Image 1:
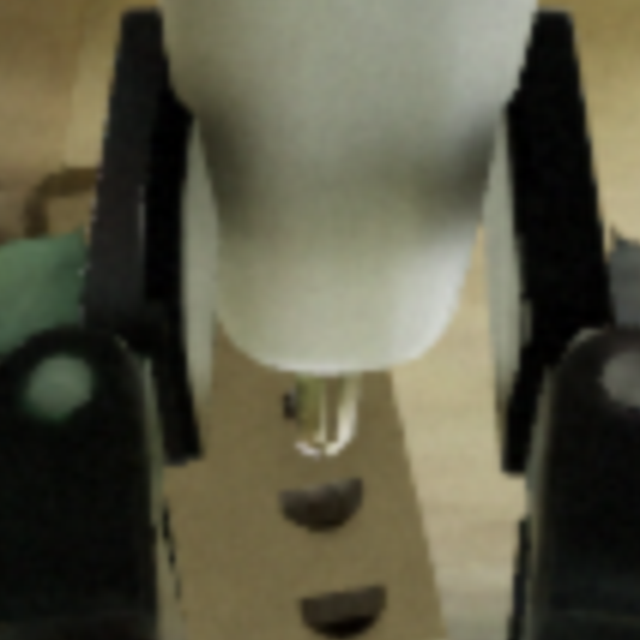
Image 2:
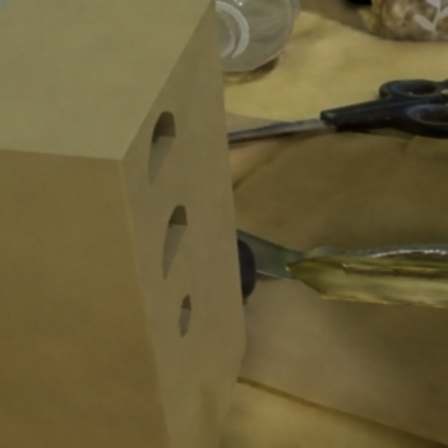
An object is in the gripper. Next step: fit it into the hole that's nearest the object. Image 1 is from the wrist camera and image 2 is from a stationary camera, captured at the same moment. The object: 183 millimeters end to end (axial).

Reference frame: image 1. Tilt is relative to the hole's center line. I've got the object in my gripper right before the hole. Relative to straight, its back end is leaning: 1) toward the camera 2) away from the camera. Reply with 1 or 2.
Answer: 1

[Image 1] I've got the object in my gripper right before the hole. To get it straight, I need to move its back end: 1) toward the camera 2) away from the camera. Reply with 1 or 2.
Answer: 2

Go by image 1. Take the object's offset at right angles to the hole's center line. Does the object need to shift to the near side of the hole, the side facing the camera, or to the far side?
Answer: near
